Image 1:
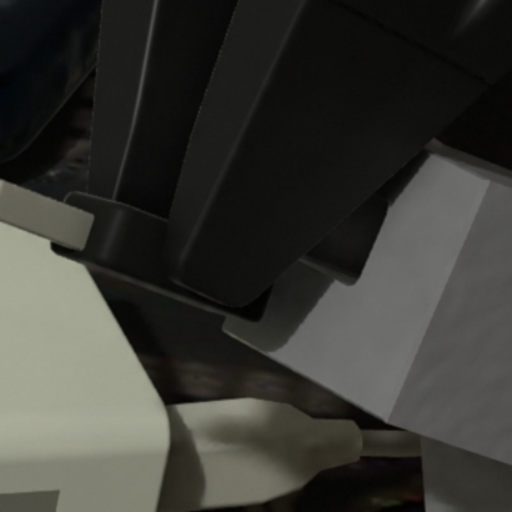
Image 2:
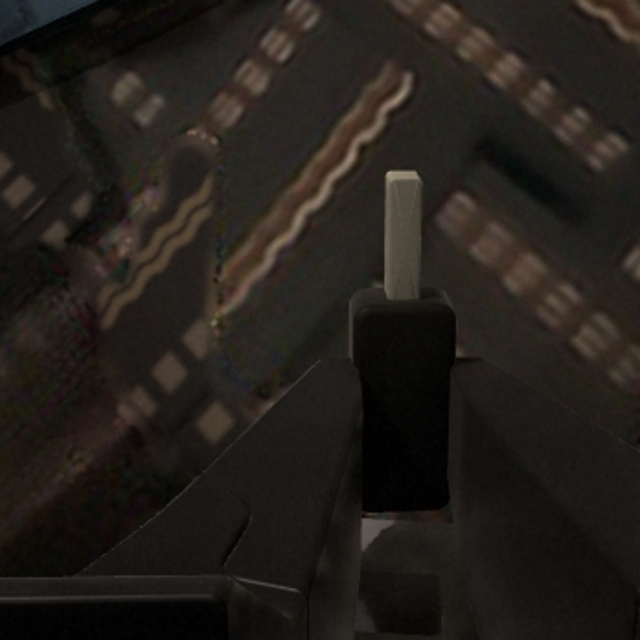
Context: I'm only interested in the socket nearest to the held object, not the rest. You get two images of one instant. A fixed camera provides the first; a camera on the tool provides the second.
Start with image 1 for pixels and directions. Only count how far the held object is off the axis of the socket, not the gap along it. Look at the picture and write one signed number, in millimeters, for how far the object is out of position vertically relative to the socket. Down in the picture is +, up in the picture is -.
+9.6 mm
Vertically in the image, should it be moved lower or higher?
Higher
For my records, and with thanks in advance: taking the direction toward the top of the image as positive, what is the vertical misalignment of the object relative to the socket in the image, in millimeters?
-9.6 mm
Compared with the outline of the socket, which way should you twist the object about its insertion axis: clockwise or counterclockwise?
Twist it clockwise.
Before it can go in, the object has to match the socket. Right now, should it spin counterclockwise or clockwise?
clockwise
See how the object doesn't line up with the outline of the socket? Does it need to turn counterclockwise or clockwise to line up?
clockwise
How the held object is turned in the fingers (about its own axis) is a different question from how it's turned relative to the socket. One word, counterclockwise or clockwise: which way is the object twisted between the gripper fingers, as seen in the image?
counterclockwise
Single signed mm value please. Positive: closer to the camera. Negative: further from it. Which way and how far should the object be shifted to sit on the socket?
3.0
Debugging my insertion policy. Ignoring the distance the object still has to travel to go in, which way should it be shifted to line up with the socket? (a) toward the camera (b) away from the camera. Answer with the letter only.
a
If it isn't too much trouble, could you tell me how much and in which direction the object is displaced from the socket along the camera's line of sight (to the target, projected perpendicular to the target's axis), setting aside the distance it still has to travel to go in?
3.0 mm away from the camera
